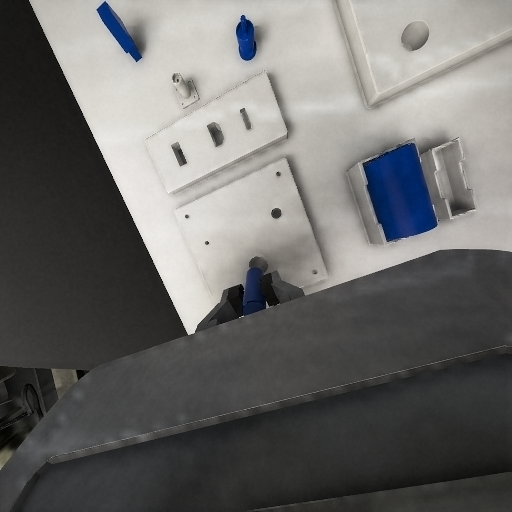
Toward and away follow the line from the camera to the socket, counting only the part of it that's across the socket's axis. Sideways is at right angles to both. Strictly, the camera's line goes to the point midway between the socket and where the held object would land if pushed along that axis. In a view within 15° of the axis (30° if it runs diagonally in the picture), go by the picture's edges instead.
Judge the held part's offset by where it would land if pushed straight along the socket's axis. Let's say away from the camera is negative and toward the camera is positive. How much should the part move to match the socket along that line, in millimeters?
+9 mm

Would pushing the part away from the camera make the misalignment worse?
Yes

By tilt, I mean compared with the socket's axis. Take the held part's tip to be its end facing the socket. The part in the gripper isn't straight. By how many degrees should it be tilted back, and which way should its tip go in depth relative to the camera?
9°, tip away from the camera

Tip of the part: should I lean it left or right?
Right.

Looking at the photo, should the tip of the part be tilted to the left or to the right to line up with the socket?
To the right.
